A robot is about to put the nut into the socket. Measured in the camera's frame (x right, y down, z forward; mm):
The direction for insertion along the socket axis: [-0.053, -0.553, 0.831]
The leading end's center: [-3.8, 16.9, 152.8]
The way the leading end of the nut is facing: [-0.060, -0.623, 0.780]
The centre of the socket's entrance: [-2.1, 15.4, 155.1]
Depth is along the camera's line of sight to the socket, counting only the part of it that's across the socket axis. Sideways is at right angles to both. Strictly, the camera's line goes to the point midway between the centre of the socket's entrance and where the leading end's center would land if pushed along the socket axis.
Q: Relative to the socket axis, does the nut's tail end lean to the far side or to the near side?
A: far side
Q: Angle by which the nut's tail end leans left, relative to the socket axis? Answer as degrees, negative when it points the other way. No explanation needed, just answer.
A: 0
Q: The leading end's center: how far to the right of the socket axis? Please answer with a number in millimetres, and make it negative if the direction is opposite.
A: -2
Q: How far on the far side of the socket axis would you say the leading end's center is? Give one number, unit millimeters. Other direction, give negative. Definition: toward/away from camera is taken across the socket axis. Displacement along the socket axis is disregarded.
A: 0
